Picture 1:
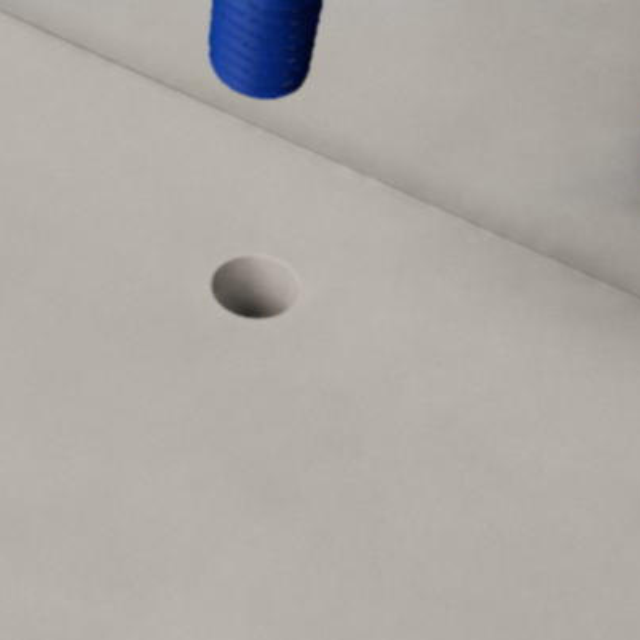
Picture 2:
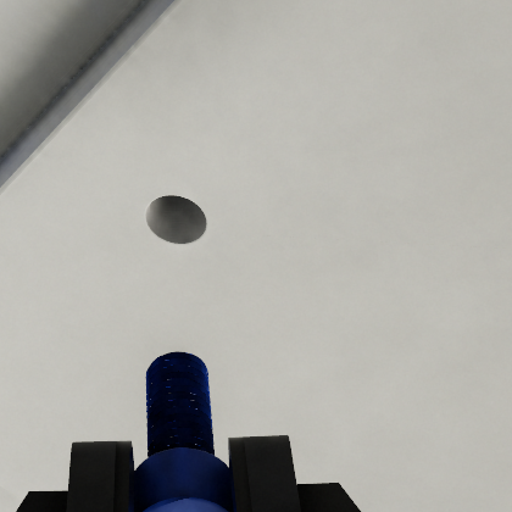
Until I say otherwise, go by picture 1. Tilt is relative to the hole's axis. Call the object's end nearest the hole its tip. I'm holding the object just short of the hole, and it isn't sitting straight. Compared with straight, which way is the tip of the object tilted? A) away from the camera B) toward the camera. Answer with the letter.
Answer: A
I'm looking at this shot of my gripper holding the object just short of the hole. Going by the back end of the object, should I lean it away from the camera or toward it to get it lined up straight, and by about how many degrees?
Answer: Away from the camera, 12°
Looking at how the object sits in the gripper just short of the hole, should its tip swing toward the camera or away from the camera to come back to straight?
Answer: Its tip should swing 12° toward the camera.
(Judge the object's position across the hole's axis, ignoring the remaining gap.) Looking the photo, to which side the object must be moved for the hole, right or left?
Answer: Left
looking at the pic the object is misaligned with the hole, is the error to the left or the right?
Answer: to the right
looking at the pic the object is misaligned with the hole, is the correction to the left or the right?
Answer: to the left
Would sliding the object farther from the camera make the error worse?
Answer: No
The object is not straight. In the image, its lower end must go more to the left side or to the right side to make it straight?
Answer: right
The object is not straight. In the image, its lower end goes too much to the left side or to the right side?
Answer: left
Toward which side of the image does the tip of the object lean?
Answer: Left
